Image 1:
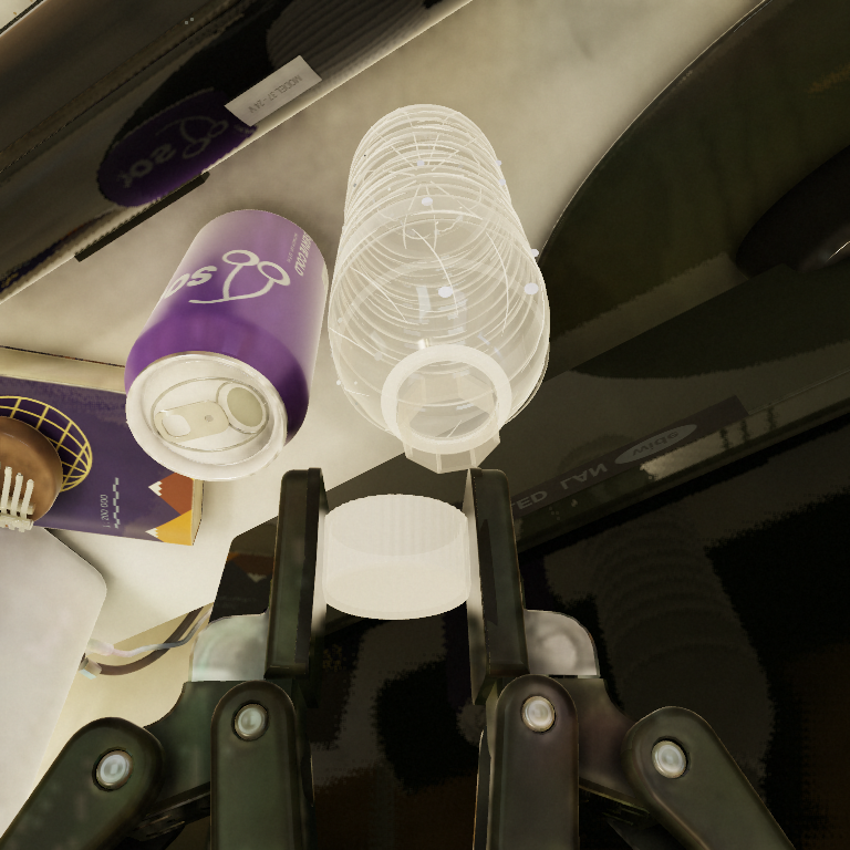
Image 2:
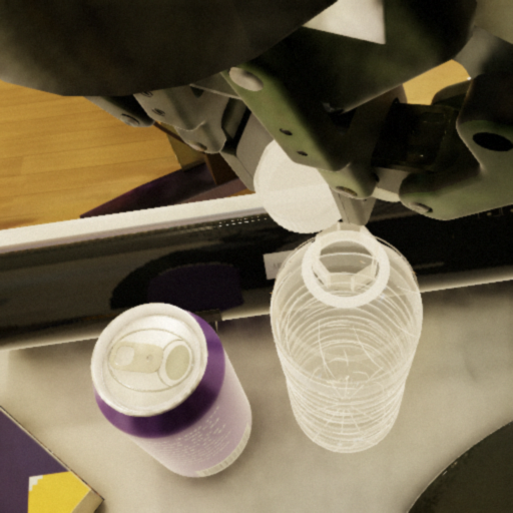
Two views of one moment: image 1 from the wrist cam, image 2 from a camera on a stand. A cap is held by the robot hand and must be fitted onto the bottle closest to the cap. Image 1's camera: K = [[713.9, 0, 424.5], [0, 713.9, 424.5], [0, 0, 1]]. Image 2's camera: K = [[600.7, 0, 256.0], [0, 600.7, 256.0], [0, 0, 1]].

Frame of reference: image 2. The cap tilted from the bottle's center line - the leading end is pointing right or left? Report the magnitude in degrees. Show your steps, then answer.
Leading end at (308, 188)
10 mm back along its center line: (302, 177)
If it were straight, that would be at (306, 168)
The difference has a component of 4.6 px left
At about 3.37 px/mm, that's 4.6 / 3.37 = 1.4 mm
Its rear end leans asin(1.4 / 10) = 8° that way, so its leading end points right
=> 8 degrees right

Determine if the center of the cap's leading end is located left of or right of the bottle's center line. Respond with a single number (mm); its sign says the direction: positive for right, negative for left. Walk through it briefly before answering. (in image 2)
Leading end at (308, 188), bottle at (345, 249)
Gap along the axis ≈ 30.1 mm
Pushed straight on, it lands at (312, 239)
Its miss has a component of 32.9 px left
Scale that way ≈ 2.86 px/mm
Offset = 32.9 / 2.86 = 11.5 mm
=> -11.5

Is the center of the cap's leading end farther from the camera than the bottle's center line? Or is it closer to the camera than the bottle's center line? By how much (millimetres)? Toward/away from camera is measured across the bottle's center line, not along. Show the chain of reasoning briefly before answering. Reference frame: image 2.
Image 2: leading end at (308, 188), bottle at (345, 249)
Image 1: leading end at (395, 529), bottle at (450, 434)
Let g be the gap along the axis, d the offset away from image 2's camera, and s the offset to the right in image 2
s ≈ -11.5 mm
In image 2 it looks 19.1 mm out along the axis: 0.51 g + 0.86 d + 0.05 s = 19.1
In image 1 it looks 17.3 mm out along the axis: 0.61 g - 0.76 d - 0.23 s = 17.3
Solving: g = 30.2 mm, d = 5.0 mm
=> 5.0 mm farther

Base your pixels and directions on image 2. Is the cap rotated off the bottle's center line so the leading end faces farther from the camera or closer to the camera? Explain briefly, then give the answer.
Leading end at (308, 188)
10 mm back along its center line: (302, 177)
If it were straight, that would be at (306, 168)
The difference has a component of 8.0 px closer to the camera
At about 2.68 px/mm, that's 8.0 / 2.68 = 3.0 mm
Its rear end leans asin(3.0 / 10) = 17° that way, so its leading end points farther from the camera
=> farther
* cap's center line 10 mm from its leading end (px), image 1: (395, 577)
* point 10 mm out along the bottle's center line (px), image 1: (453, 462)
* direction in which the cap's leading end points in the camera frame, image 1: [-0.02, -0.83, 0.56]
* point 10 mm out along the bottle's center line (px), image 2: (345, 234)
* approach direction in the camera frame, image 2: [0.12, 0.50, 0.86]
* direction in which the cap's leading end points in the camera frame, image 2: [0.26, 0.21, 0.94]
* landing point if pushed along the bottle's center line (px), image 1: (395, 435)
